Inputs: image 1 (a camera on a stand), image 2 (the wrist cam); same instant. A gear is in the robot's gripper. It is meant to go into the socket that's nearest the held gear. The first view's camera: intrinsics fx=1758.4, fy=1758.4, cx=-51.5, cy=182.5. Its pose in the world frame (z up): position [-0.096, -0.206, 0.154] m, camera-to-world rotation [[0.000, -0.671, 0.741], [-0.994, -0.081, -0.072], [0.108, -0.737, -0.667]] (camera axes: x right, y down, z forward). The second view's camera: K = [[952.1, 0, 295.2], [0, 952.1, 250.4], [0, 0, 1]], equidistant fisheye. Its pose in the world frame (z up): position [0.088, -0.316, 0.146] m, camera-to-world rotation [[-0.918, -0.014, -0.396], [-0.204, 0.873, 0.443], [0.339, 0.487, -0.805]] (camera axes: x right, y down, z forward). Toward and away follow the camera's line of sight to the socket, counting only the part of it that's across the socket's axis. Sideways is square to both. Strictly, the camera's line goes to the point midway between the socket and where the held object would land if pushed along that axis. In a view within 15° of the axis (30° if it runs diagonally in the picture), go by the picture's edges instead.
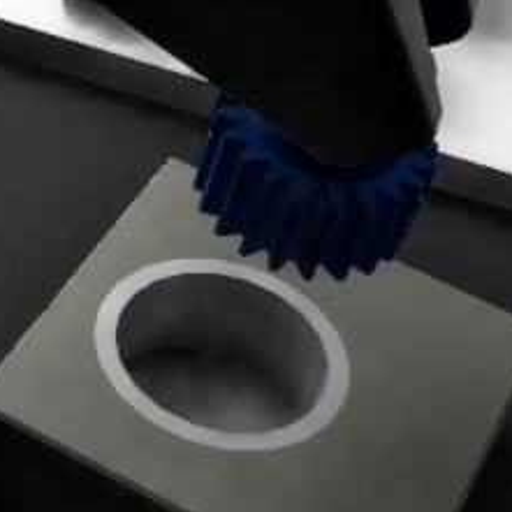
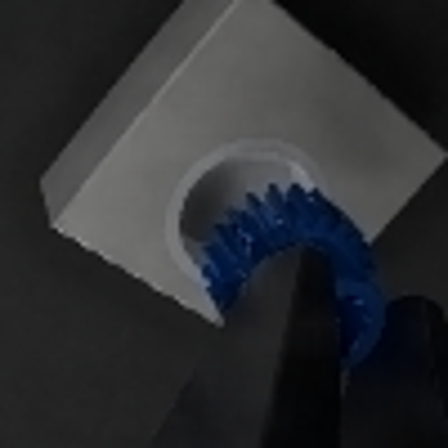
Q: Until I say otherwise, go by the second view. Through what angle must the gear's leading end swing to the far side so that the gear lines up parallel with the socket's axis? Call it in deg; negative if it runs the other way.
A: 0
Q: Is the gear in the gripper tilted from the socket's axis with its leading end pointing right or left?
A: left
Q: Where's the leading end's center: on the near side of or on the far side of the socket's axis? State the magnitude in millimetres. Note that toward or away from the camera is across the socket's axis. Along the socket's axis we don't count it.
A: near side, 5.2 mm
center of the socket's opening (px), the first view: (222, 349)
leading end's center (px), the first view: (299, 202)
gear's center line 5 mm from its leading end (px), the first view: (312, 167)
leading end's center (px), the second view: (275, 253)
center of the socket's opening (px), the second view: (249, 217)
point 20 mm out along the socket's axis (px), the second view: (290, 281)
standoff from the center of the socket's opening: 19.4 mm
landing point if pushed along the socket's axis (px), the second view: (235, 193)
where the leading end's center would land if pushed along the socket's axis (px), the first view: (256, 331)
